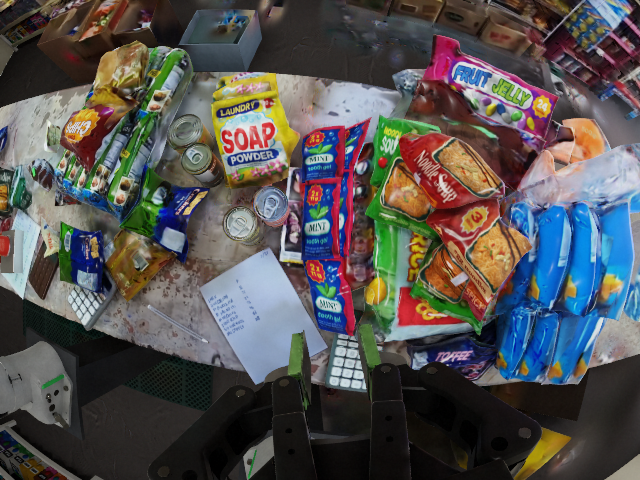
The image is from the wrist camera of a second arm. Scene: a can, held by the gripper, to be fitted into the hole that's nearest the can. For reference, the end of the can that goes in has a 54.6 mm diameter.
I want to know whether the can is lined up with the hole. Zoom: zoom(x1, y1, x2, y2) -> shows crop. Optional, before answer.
zoom(0, 180, 100, 280)
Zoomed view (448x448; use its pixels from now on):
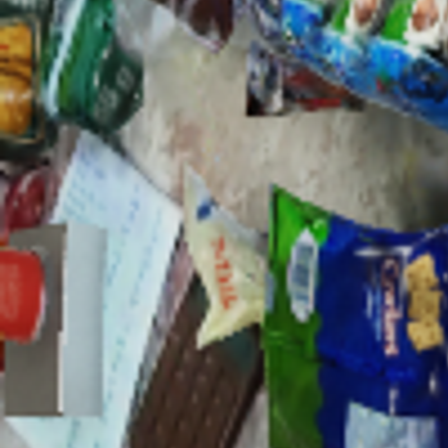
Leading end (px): x=28, y=296
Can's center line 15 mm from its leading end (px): x=9, y=294
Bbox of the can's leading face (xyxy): [10, 249, 47, 344]
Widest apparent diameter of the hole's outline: 96 px
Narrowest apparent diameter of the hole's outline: 39 px
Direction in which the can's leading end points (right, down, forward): [-0.01, 0.10, 0.99]
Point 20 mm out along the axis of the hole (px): x=9, y=289

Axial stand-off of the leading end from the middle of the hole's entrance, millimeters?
Unclear at this size: roughly 0 to 42 mm. A closer look would help.
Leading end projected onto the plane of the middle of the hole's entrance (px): x=35, y=297

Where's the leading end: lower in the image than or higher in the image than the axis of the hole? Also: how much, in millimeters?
Unclear from this view: probably between 5 mm higher and 6 mm lower. A closer look or another angle would help.

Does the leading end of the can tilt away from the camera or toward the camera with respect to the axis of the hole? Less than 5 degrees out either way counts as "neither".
neither

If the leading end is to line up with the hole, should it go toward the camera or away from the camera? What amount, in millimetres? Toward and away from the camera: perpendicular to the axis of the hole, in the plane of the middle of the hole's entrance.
Can't tell exactly from this view: probably between 14 mm toward and 13 mm away. A closer look or another angle would help.
